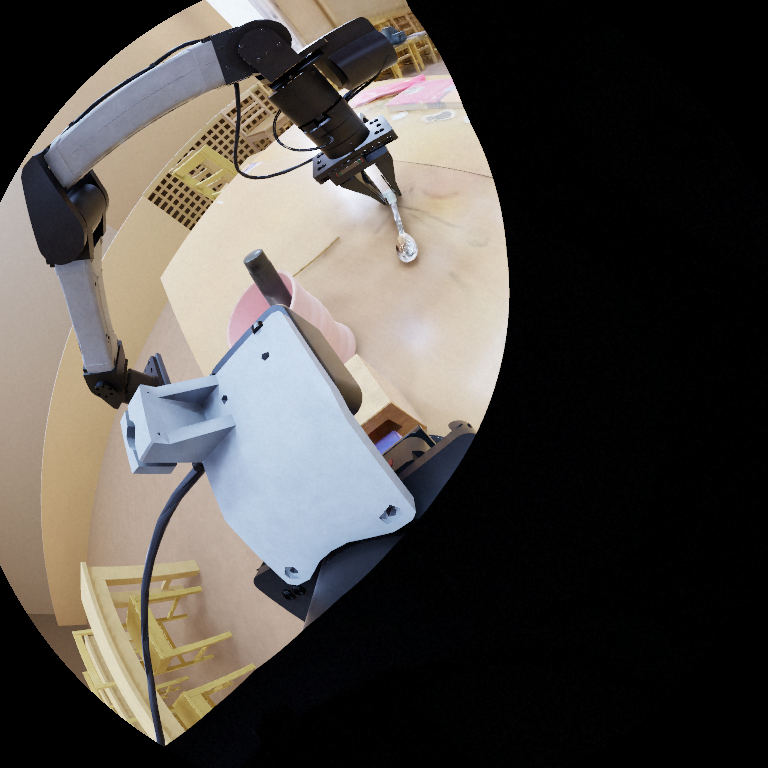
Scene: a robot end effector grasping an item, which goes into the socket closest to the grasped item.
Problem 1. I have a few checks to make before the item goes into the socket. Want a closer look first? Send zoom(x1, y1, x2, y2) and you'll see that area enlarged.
zoom(320, 380, 420, 480)
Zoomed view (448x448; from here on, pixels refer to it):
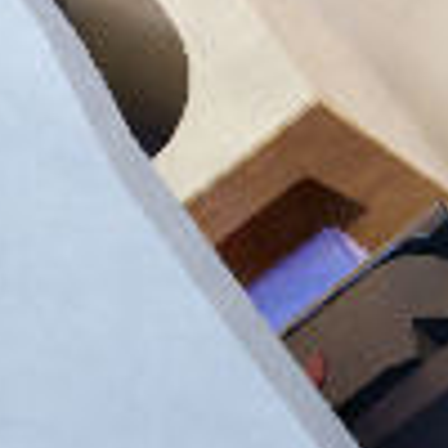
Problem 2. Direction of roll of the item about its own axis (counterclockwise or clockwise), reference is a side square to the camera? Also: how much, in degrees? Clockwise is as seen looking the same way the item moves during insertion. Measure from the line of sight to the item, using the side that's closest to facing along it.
counterclockwise, 11°
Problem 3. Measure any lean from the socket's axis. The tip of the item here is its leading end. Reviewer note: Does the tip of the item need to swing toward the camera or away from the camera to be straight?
The tip needs to swing 6° toward the camera.
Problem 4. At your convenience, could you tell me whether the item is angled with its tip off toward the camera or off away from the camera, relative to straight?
Away
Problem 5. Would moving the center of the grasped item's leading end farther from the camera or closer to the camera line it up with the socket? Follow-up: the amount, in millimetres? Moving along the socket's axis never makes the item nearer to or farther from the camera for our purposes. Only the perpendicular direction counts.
closer, 5.6 mm
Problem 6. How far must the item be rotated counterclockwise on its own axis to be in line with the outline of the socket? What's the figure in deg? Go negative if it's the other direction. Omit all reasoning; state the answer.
3
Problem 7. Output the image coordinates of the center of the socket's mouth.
(266, 251)
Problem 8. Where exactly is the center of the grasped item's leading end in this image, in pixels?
(290, 299)
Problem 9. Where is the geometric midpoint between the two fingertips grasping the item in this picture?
(349, 385)
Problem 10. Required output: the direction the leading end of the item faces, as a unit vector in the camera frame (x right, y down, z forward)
[-0.49, -0.68, 0.54]
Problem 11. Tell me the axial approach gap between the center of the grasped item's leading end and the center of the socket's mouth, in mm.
6.4 mm
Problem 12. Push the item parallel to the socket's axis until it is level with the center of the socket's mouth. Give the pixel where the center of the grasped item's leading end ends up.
(267, 265)
